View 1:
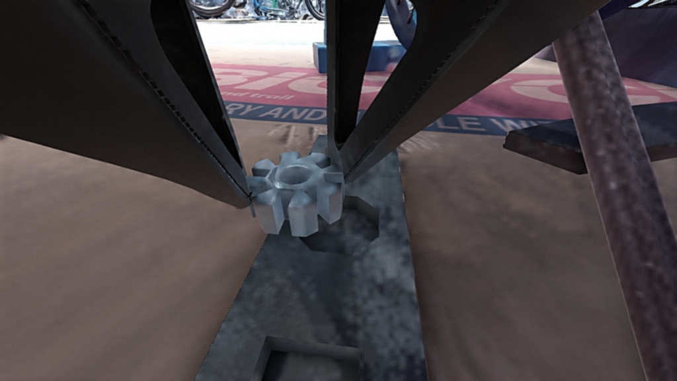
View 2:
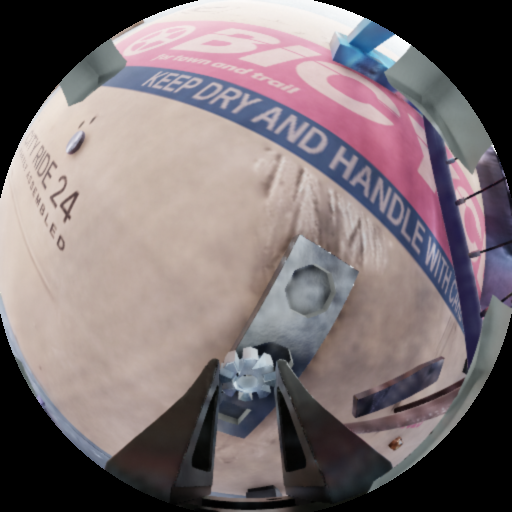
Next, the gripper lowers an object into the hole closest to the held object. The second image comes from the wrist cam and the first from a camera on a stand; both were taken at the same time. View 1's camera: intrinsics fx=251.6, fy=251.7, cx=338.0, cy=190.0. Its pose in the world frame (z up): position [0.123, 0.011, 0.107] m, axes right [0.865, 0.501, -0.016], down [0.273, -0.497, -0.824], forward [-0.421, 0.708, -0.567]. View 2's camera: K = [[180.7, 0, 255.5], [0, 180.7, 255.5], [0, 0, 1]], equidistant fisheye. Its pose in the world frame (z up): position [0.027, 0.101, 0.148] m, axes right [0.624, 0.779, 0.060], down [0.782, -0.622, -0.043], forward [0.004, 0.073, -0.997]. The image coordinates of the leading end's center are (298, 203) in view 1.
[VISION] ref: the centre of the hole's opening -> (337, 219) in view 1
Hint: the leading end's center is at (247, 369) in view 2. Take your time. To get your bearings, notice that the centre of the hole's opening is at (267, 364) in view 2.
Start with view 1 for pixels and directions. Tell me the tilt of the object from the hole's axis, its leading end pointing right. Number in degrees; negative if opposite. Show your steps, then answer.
Leading end at (298, 203)
10 mm back along its center line: (295, 179)
If it were straight, that would be at (295, 178)
The difference has a component of 0.2 px right
At about 3.14 px/mm, that's 0.2 / 3.14 = 0.1 mm
Its rear end leans asin(0.1 / 10) = 1° that way, so its leading end points left
Final answer: -1
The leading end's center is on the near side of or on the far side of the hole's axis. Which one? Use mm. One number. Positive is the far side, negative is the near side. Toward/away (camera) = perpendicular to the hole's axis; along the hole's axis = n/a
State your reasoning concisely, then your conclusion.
View 1: leading end at (298, 203), hole at (337, 219)
View 2: leading end at (247, 369), hole at (267, 364)
Let g be the gap along the axis, d the offset away from view 1's camera, and s the offset to the right in view 1
s ≈ -13.3 mm
In view 1 it looks 6.0 mm out along the axis: 0.75 g + 0.66 d + 0.06 s = 6.0
In view 2 it looks 0.5 mm out along the axis: 0.54 g - 0.75 d + 0.38 s = 0.5
Solving: g = 9.5 mm, d = -0.5 mm
Final answer: -0.5
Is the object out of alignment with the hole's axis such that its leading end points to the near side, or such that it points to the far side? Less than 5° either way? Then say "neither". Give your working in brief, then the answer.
Leading end at (298, 203)
10 mm back along its center line: (295, 179)
If it were straight, that would be at (295, 178)
The difference has a component of 0.7 px to the near side
At about 1.64 px/mm, that's 0.7 / 1.64 = 0.4 mm
Its rear end leans asin(0.4 / 10) = 2° that way, so its leading end points to the far side
Final answer: neither
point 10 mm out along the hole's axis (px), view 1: (336, 198)
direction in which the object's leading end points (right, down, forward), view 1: [0.00, 0.80, 0.60]
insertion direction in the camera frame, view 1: [0.02, 0.82, 0.57]
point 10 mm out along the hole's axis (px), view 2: (269, 372)
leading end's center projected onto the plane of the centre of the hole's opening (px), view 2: (247, 361)
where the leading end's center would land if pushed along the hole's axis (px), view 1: (301, 224)
